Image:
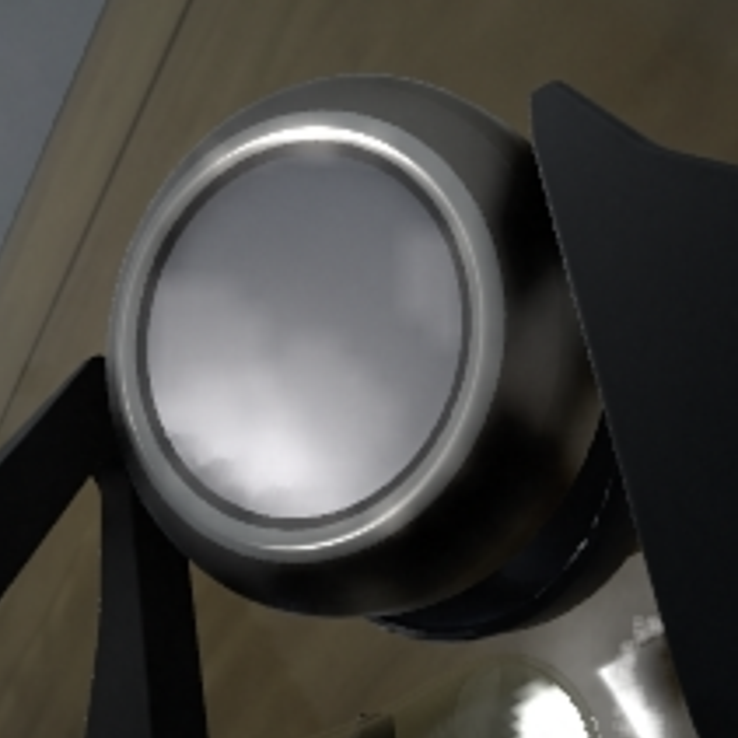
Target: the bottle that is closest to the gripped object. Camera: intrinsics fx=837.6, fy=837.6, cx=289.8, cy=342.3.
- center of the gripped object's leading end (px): (338, 344)
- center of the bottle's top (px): (414, 408)
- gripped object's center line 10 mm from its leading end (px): (296, 334)
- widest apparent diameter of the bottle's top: 454 px
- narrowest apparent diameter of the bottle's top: 364 px
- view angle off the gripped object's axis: 29°
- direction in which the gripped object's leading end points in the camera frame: [0.52, 0.12, 0.84]
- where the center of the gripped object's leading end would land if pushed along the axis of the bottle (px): (411, 356)
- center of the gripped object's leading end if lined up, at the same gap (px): (341, 401)

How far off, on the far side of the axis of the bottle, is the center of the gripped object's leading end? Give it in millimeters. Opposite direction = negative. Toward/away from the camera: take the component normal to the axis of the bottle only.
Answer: 1.6

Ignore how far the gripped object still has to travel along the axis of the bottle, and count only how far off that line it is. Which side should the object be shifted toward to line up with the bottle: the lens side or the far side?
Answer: the lens side

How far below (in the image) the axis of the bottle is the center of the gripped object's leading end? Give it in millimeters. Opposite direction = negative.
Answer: -6.9

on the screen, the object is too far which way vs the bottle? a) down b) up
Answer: b

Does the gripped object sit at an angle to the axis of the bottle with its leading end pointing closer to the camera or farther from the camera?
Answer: farther

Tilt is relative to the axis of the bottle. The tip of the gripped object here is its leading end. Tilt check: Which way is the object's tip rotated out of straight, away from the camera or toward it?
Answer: The tip is rotated 15° away from the camera.
